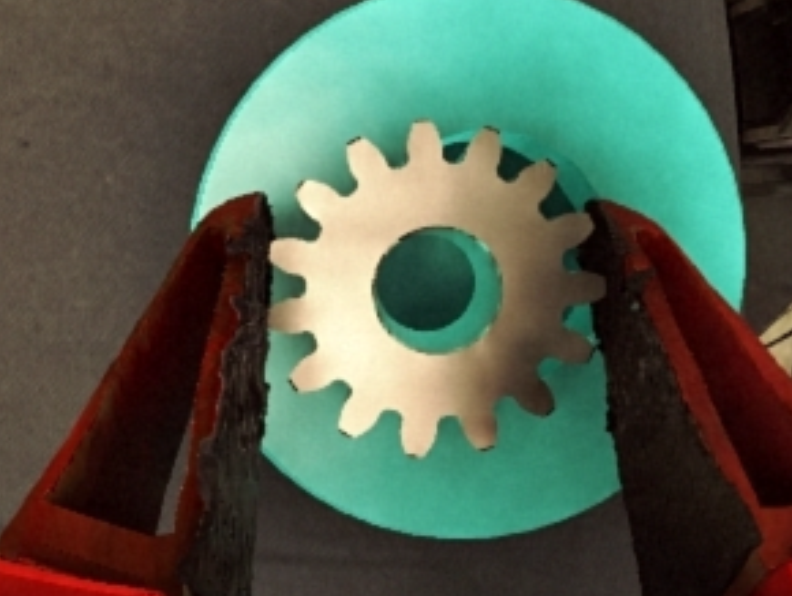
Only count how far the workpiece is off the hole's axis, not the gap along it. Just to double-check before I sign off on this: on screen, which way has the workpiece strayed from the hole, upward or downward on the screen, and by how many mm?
Downward, 3 mm
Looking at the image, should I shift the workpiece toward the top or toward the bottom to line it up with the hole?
Shift it toward the top of the image.
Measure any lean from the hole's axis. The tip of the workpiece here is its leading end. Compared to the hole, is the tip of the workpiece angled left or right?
Right.
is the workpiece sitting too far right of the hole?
no
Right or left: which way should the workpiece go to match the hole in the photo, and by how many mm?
Right, 11 mm
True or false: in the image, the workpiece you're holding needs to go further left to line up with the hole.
False
